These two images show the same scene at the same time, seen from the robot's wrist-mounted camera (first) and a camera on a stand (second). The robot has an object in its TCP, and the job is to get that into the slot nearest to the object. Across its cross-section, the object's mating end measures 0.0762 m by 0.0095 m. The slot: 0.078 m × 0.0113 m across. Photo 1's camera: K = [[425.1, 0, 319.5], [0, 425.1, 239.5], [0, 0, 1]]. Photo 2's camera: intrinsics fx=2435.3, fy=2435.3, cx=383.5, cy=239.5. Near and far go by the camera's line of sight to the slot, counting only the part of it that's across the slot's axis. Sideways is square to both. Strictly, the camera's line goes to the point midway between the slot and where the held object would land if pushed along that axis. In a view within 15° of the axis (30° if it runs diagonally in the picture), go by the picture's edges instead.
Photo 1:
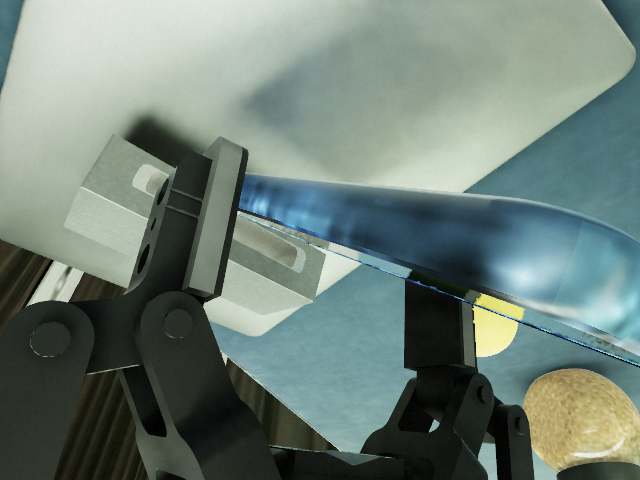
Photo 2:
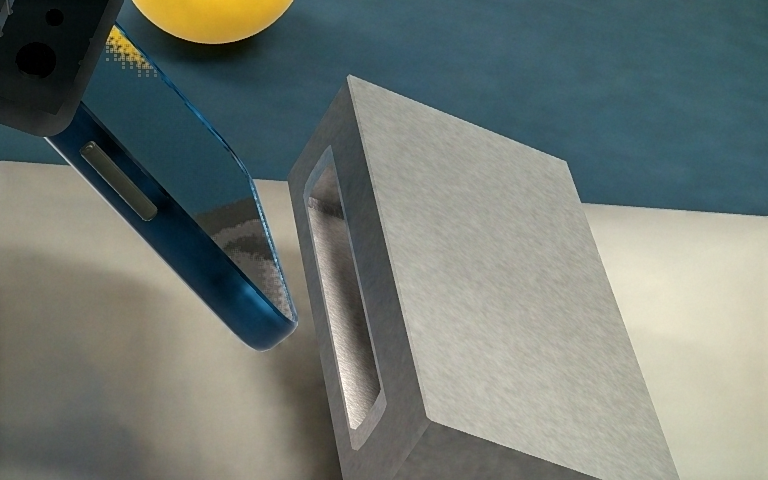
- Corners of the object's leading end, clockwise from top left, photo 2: (221, 203), (254, 177), (305, 331), (267, 360)
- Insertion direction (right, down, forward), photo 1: [-0.58, 0.26, 0.77]
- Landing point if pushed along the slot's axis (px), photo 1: (237, 220)
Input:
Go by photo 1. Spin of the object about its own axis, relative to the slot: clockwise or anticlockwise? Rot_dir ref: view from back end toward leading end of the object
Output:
Anticlockwise
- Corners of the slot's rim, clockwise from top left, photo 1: (154, 169), (298, 248), (292, 268), (143, 189)
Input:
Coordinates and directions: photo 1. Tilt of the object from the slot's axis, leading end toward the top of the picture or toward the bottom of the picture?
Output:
Up
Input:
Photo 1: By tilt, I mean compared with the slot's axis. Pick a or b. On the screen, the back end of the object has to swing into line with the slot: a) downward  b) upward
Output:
b
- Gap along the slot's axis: 15.9 mm
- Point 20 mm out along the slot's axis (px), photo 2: (250, 256)
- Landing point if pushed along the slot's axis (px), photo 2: (332, 289)
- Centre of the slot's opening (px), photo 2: (341, 289)
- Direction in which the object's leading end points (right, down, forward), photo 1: [-0.49, -0.17, 0.86]
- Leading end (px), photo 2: (260, 263)
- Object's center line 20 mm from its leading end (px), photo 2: (196, 195)
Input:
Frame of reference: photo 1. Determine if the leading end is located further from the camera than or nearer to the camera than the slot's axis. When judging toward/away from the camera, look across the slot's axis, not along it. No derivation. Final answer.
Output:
Further
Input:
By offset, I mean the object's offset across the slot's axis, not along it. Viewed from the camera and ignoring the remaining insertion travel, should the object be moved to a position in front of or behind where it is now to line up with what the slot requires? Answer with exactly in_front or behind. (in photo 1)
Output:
in_front
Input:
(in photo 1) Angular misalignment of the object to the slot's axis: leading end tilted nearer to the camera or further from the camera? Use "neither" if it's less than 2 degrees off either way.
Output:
Further
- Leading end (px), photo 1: (252, 210)
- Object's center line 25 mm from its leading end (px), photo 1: (274, 216)
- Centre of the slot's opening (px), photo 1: (228, 222)
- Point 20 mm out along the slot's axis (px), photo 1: (248, 208)
